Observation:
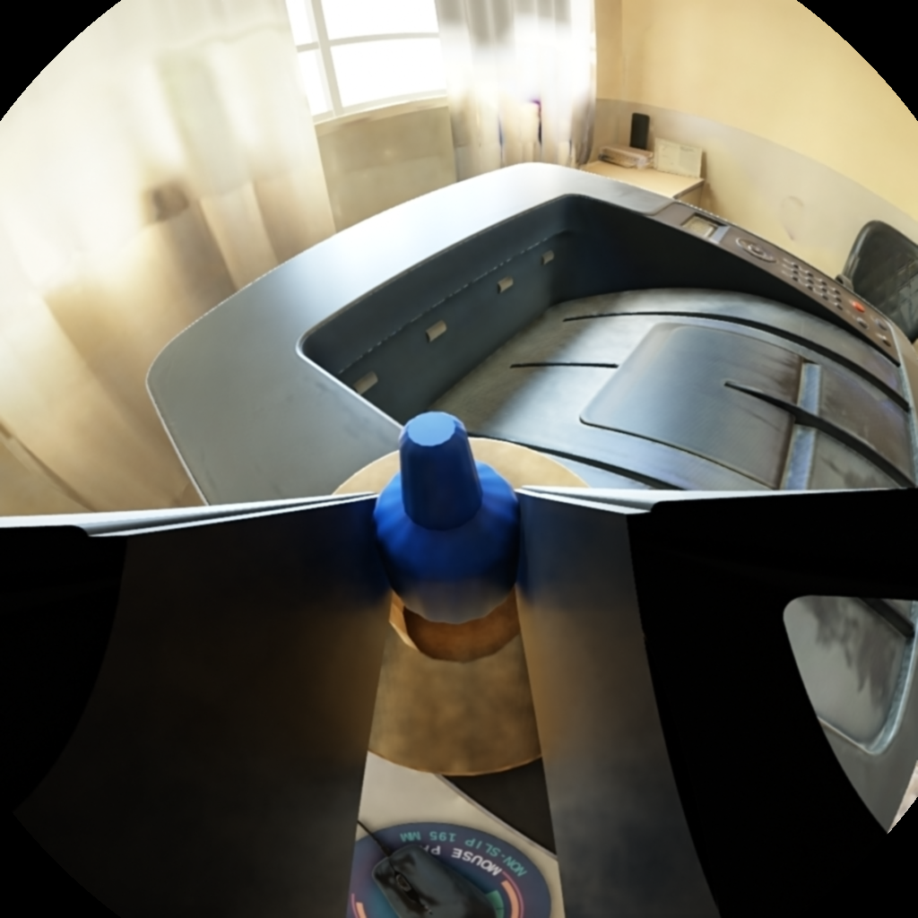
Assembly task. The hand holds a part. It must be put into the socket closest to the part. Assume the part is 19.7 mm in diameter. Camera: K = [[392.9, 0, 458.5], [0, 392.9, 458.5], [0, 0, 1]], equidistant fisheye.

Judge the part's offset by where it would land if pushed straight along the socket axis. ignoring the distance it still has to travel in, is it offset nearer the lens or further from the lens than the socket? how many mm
further from the lens, 2.3 mm
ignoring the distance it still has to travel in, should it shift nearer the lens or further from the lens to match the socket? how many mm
nearer the lens, 2.3 mm
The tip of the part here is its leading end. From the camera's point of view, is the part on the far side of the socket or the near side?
The far side
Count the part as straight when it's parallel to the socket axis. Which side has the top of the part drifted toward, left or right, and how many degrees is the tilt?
Right, 1.9°
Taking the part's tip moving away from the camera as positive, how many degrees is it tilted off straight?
-5.4°
